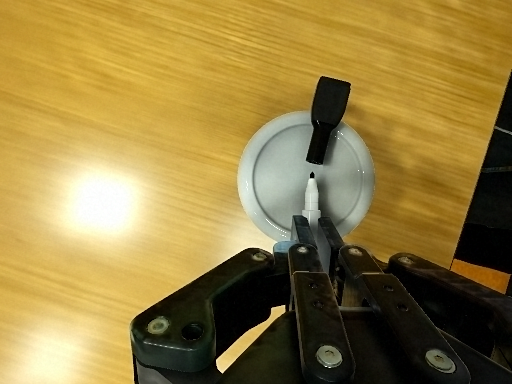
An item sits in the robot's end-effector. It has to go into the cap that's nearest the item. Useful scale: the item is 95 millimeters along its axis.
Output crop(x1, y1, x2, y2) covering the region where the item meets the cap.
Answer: crop(270, 130, 370, 230)
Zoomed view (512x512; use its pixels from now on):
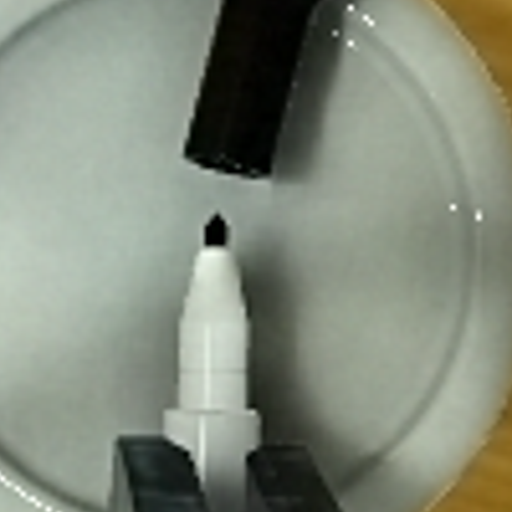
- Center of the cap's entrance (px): [225, 168]
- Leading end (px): [217, 211]
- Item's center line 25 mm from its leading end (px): [211, 447]
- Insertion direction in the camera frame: [0.25, -0.97, 0.00]
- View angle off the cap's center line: 82°
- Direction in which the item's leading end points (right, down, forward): [0.03, -1.00, 0.04]

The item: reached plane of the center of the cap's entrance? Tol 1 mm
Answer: No
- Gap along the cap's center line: 5.3 mm
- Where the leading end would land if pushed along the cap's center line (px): [229, 163]
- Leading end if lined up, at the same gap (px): [213, 215]

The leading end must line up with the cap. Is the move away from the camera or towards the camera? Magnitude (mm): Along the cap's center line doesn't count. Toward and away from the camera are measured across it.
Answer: Unclear from this view: probably between 3.0 mm towards and 14.0 mm away. A closer look or another angle would help.

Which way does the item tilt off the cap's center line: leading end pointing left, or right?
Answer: Left

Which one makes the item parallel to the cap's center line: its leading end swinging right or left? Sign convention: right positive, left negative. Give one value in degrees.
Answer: 13
